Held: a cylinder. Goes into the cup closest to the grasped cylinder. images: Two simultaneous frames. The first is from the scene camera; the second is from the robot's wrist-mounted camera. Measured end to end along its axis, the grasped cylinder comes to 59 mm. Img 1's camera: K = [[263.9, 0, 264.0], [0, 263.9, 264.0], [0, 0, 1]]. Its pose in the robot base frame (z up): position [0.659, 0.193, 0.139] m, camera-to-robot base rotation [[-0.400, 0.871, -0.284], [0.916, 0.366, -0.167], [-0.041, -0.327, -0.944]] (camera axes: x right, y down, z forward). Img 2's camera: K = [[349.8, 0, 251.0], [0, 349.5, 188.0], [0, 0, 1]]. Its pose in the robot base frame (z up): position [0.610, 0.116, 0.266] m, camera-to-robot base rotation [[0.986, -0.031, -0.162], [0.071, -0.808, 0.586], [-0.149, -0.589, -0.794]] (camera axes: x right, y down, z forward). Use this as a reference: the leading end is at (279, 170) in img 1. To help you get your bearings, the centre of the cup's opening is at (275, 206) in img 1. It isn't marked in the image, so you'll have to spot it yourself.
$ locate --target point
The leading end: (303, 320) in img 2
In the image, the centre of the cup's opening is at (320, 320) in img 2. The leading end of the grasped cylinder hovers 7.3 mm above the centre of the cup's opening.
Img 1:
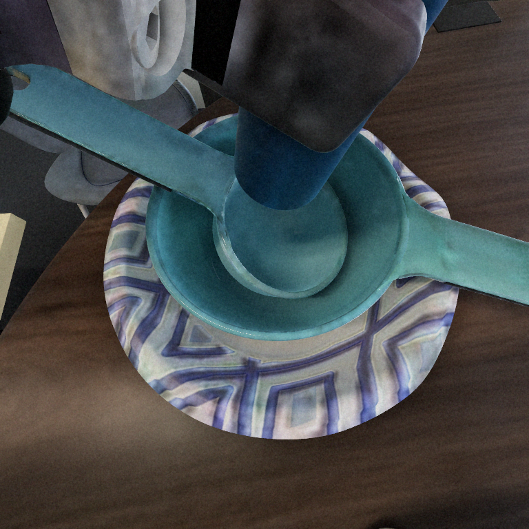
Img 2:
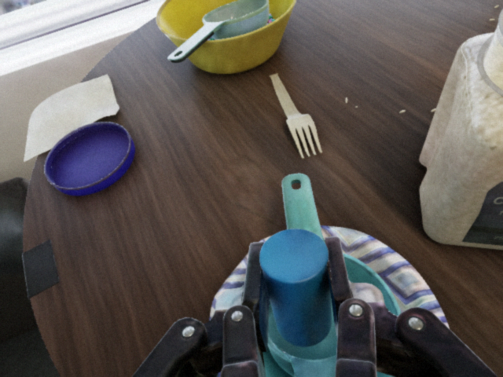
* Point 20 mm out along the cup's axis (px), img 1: (274, 167)
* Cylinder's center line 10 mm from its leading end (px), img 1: (286, 149)
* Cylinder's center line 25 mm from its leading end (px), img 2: (300, 295)
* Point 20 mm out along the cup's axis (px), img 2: (320, 309)
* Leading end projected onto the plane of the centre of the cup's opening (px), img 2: (304, 323)
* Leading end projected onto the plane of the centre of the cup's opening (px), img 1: (279, 183)
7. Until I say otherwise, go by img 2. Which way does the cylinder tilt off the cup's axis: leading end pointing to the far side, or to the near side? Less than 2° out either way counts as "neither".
Near side
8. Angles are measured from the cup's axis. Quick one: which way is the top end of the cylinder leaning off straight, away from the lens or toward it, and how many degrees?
Away from the lens, 12°
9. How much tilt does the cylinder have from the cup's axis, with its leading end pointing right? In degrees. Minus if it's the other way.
2
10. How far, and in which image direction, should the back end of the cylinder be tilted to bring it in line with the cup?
2° to the right
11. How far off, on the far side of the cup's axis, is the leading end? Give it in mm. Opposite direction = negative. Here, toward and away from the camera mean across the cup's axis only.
-2.2
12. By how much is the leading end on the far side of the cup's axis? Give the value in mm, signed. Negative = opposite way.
-2.2
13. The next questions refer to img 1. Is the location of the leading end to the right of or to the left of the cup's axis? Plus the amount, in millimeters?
Right, 1.3 mm
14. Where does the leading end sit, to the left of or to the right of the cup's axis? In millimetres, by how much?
Right, 1.3 mm
